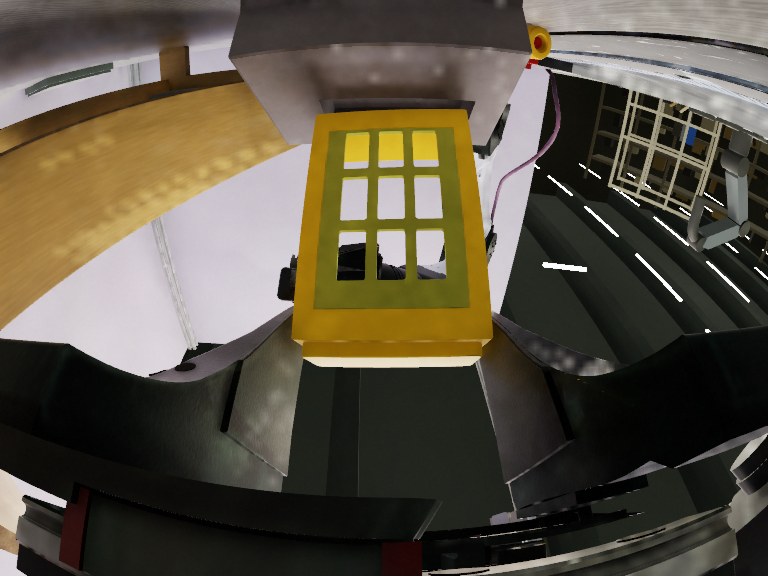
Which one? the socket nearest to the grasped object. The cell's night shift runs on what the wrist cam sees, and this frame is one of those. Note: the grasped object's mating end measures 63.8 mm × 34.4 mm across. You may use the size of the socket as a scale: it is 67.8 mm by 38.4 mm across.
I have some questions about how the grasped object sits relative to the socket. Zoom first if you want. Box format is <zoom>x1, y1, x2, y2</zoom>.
<zoom>210, 0, 590, 380</zoom>
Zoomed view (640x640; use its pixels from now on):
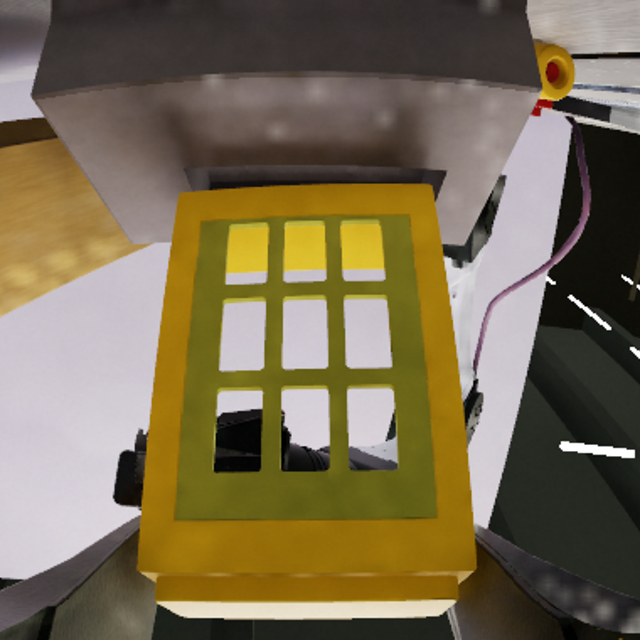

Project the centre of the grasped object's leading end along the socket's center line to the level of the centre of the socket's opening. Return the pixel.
(307, 193)

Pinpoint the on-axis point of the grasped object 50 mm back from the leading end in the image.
(306, 393)

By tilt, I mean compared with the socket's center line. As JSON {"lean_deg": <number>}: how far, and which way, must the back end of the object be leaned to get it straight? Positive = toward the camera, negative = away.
{"lean_deg": -15}

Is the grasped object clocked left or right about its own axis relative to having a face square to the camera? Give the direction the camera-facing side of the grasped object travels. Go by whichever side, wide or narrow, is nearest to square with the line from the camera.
left

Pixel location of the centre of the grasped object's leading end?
(306, 228)

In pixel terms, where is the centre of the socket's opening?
(315, 200)

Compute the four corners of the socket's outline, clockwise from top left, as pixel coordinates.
(182, 168), (447, 170), (425, 233), (206, 231)

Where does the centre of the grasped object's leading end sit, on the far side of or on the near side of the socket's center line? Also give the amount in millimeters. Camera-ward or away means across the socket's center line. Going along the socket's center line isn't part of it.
near side, 4.0 mm

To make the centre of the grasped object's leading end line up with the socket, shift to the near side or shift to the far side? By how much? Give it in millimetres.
far side, 4.0 mm

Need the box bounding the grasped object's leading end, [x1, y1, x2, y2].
[176, 183, 432, 271]

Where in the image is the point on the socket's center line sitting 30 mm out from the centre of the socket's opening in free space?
(313, 298)

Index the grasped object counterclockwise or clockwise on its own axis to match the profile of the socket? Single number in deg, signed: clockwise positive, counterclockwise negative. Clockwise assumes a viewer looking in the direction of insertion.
2

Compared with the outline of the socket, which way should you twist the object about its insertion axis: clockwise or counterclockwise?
Twist it clockwise.

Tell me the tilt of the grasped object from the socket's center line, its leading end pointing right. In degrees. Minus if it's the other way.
-1

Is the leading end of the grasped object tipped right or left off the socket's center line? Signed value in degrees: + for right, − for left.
-1

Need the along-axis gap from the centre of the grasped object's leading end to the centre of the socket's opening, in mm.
11.0 mm

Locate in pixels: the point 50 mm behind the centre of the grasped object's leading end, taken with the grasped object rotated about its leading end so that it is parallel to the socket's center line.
(303, 410)
